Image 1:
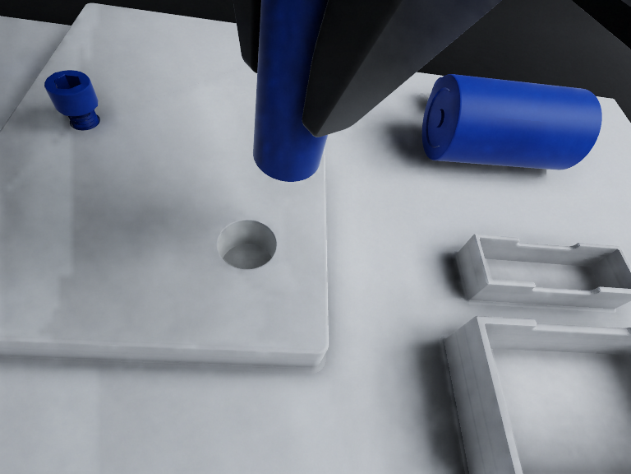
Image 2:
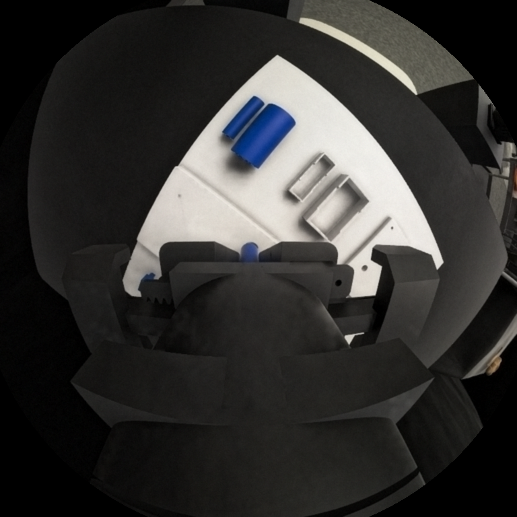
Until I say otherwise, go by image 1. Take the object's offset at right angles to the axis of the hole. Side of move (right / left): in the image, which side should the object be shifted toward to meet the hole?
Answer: Left
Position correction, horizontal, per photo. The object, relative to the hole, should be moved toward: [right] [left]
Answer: Left
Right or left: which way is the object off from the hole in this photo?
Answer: It's off to the right.
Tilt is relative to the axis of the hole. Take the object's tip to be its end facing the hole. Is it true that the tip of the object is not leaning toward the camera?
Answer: Yes
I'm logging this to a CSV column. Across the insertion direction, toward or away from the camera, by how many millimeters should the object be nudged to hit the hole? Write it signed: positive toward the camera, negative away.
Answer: 6.1
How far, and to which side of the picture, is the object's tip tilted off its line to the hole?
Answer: 2° to the left
